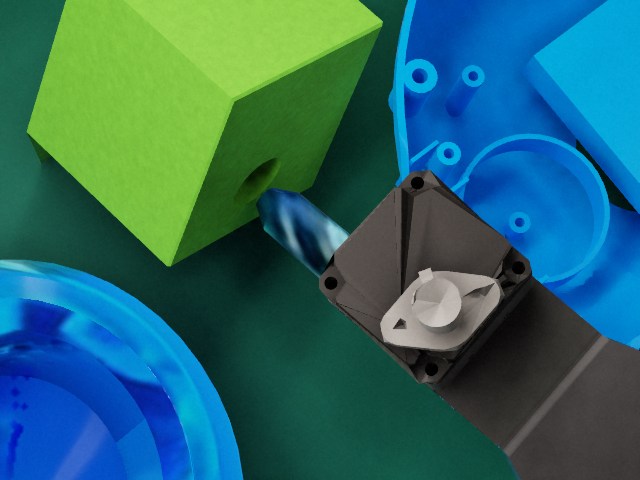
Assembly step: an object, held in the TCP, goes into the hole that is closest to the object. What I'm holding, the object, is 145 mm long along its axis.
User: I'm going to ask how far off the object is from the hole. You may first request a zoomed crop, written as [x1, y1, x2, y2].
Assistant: [230, 120, 380, 270]
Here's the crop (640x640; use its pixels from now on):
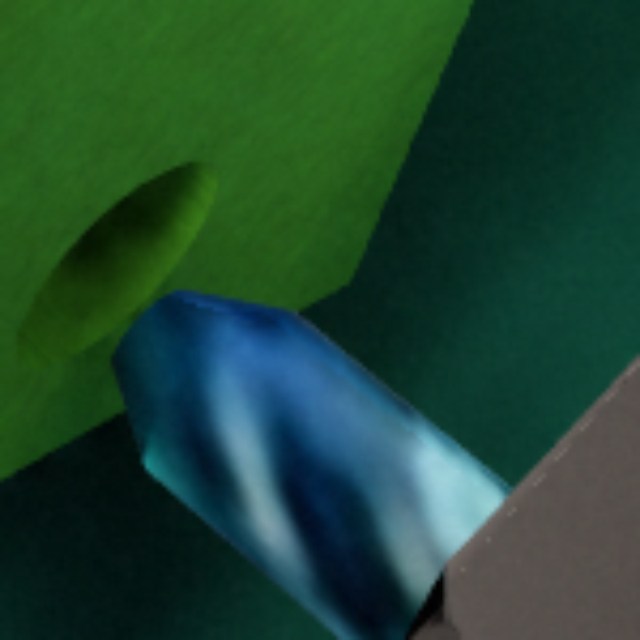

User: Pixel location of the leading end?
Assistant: [149, 329]

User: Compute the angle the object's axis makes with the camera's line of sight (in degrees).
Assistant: 64

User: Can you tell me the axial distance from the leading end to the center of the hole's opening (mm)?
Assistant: 2.6

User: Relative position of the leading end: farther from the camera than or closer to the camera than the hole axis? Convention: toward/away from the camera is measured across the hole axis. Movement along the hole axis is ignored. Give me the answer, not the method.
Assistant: farther

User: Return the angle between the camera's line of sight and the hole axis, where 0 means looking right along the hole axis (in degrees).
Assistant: 69

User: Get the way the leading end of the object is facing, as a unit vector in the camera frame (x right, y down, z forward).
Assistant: [-0.70, -0.59, 0.41]

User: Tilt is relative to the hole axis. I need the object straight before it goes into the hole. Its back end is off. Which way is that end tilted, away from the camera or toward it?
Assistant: Toward the camera.

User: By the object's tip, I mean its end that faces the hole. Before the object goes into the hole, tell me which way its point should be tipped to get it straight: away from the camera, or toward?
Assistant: Toward

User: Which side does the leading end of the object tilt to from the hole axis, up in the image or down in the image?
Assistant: down

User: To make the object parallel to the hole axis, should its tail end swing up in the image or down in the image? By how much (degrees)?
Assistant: 2° down

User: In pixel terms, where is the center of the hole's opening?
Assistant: [116, 265]

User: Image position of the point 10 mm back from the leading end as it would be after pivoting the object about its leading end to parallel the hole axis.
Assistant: [274, 445]

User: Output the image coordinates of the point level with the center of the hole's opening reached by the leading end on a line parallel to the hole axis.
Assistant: [116, 299]

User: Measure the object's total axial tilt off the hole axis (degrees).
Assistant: 6
